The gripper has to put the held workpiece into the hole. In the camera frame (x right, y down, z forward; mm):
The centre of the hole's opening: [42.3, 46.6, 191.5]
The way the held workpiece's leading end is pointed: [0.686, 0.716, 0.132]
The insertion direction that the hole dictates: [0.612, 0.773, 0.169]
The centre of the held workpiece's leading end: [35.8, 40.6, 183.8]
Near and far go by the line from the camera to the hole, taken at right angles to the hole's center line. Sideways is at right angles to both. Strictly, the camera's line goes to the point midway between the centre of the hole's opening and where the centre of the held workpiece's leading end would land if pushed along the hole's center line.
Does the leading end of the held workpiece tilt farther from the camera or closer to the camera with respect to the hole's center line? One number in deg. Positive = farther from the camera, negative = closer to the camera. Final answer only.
-2
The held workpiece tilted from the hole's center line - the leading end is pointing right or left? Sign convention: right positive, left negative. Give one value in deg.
5
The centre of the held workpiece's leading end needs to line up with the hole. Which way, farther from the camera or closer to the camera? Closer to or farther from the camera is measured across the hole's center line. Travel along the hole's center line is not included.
Farther
